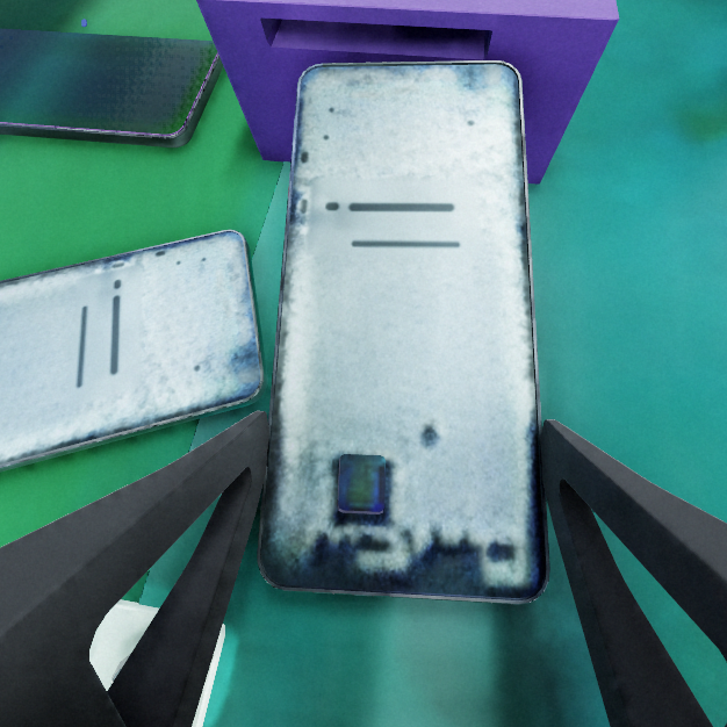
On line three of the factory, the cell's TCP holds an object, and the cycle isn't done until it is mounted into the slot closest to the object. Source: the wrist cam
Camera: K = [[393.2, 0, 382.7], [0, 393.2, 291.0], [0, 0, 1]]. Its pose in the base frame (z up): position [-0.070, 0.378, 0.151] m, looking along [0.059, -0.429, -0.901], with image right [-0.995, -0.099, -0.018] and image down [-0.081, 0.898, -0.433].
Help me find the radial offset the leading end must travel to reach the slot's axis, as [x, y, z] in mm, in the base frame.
[12.9, -0.5, 6.4]

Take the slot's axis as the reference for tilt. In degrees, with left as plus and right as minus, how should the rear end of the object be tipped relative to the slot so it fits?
+8°

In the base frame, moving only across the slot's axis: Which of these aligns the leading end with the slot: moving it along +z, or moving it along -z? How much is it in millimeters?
+z, 6 mm

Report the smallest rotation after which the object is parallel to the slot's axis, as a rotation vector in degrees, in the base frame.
[13, -1, -6]

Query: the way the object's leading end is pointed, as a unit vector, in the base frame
[0.06, -0.97, 0.23]

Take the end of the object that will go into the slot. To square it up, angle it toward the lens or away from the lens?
Away from the lens

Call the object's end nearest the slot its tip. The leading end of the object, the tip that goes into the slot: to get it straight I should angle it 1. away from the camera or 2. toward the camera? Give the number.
1

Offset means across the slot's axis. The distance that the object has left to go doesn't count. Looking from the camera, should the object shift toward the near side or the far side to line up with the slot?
Near side

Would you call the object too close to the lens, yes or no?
No

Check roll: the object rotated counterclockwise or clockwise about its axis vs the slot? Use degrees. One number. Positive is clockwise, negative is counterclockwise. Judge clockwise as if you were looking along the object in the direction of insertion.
0

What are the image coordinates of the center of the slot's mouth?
(374, 39)

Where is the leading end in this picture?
(408, 69)

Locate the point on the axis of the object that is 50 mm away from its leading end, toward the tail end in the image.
(406, 198)

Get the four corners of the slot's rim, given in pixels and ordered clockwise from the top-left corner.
(259, 17), (492, 30), (486, 60), (268, 46)

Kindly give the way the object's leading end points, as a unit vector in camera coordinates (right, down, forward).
[0.03, -0.98, 0.22]

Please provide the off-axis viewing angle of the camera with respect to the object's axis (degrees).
48 degrees

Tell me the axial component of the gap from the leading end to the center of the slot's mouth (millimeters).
5 mm

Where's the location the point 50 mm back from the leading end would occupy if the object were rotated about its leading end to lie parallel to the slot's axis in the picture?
(389, 176)

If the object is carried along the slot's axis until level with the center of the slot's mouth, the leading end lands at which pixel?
(409, 59)
